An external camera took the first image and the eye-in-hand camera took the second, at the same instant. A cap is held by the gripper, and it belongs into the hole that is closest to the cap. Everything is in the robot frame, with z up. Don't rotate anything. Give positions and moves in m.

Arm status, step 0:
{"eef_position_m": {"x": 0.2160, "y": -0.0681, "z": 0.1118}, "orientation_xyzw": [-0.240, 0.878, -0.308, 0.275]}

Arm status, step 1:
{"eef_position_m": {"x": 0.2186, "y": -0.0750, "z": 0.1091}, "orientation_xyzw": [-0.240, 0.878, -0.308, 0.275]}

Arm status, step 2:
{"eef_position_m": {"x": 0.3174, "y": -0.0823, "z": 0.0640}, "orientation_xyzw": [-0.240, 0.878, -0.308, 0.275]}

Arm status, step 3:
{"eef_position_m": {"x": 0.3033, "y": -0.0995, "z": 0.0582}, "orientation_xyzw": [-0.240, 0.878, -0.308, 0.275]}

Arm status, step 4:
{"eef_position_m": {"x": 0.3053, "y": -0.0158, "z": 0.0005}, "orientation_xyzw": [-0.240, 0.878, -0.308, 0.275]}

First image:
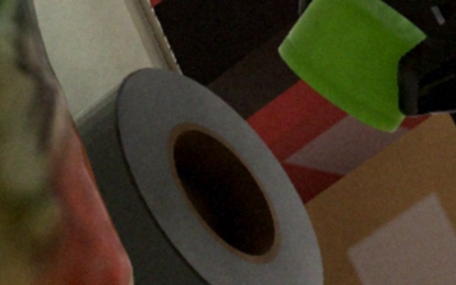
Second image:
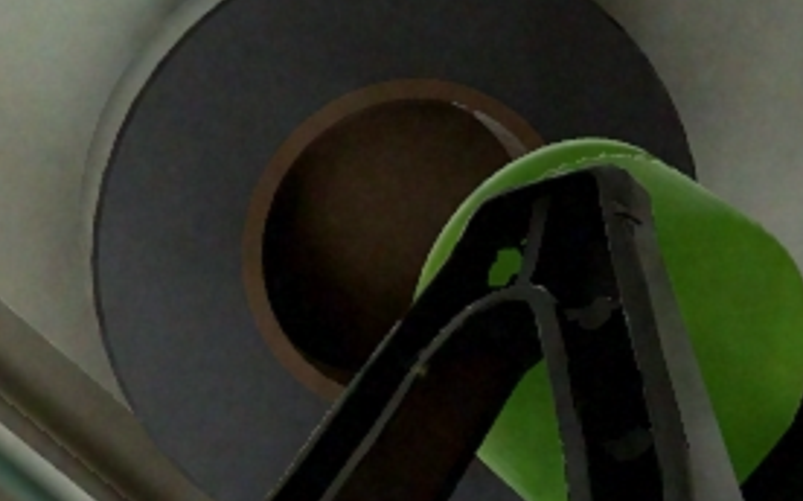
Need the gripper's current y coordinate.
-0.0158
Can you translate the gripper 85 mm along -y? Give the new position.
{"x": 0.3053, "y": -0.1008, "z": 0.0005}
